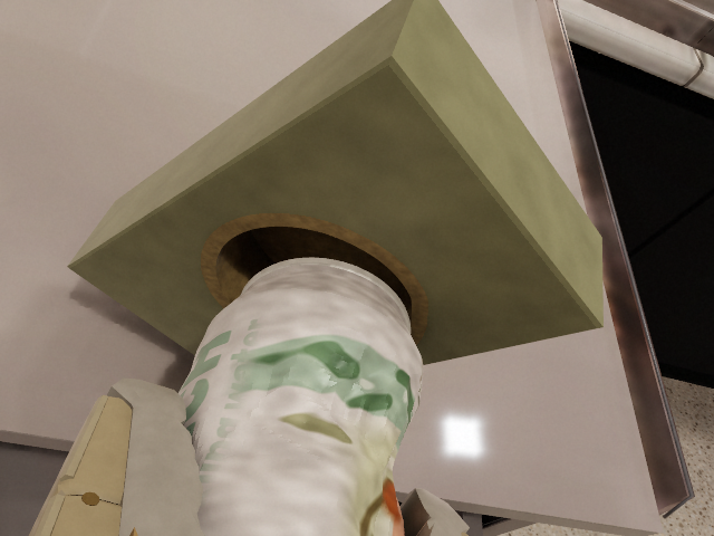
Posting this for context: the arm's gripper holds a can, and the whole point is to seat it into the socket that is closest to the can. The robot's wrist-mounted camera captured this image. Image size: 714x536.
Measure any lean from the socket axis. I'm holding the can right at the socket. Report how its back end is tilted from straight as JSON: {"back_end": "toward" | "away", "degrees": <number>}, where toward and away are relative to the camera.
{"back_end": "toward", "degrees": 13}
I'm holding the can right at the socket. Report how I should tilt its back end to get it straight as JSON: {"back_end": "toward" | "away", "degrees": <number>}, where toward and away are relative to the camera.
{"back_end": "away", "degrees": 13}
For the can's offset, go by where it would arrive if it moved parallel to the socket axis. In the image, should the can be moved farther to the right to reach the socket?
No
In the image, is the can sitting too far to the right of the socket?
Yes
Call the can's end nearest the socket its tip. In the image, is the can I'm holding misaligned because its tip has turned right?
No
